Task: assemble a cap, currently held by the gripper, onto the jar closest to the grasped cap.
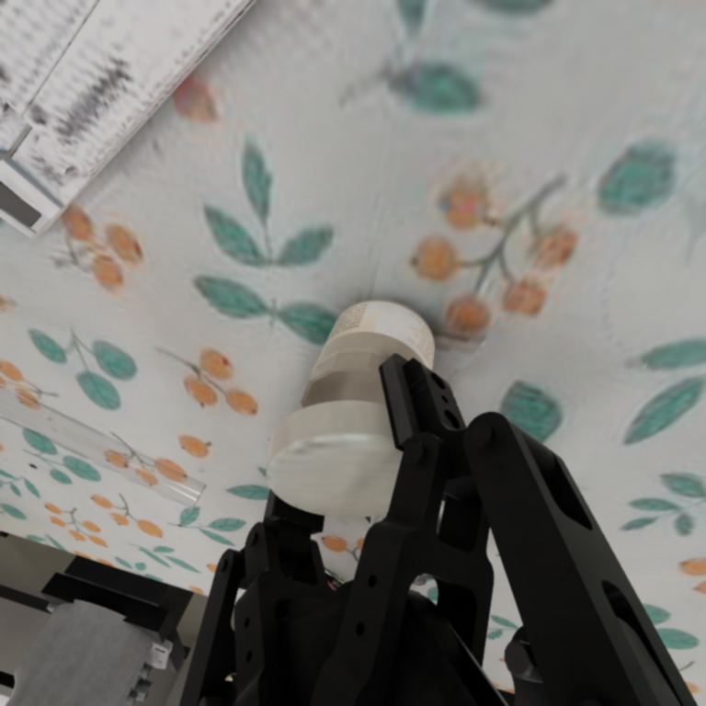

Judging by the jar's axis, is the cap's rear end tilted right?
Yes
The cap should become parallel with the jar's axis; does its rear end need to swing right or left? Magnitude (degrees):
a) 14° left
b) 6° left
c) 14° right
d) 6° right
a
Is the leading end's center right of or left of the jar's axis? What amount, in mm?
0.5 mm left
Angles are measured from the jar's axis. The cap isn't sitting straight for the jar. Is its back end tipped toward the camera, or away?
Away
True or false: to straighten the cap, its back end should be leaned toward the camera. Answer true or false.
true
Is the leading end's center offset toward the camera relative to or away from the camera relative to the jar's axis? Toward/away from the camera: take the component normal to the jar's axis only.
Toward
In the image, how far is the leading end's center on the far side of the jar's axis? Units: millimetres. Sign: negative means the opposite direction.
-1.9
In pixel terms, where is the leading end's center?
(349, 449)
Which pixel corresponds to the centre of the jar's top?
(361, 415)
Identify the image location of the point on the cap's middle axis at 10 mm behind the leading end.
(349, 475)
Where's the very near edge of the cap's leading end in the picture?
(365, 400)
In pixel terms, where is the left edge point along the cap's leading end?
(270, 441)
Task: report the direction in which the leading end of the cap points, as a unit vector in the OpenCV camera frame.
[0.00, -0.70, 0.71]
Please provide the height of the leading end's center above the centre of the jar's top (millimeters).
18.2
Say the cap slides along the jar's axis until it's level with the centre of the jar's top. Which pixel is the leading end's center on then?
(360, 412)
